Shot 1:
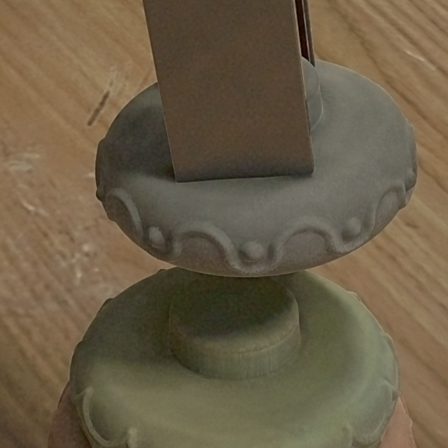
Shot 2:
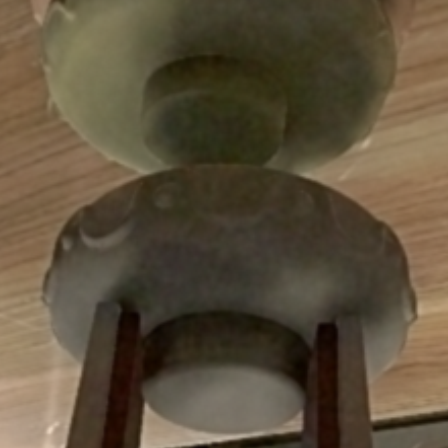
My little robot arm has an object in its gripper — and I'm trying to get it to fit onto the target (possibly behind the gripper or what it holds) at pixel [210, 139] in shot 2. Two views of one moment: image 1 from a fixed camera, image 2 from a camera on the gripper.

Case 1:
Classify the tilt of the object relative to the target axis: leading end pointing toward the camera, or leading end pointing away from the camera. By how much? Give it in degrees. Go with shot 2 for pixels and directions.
Away, 4 deg
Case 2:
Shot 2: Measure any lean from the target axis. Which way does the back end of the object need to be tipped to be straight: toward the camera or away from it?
The back end needs to be tipped away from the camera.
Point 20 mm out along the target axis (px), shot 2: [202, 233]
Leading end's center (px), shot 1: [258, 197]
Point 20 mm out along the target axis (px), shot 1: [233, 223]
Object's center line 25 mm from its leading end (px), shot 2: [224, 393]
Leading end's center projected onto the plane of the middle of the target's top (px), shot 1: [258, 289]
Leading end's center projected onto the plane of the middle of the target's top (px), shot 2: [238, 157]
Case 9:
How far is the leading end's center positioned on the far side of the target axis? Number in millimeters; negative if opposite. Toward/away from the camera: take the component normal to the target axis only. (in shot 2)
5
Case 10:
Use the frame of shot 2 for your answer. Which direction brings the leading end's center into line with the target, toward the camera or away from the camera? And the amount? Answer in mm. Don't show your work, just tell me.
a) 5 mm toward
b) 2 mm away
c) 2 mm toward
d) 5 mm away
a
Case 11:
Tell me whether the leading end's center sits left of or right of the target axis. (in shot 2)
Right
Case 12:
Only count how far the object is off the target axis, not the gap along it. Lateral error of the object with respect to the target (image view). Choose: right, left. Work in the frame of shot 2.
Right
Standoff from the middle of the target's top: 23 mm
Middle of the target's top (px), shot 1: [233, 305]
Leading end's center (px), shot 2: [231, 262]
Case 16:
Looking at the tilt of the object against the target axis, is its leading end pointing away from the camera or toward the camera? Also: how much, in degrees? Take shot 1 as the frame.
0 deg
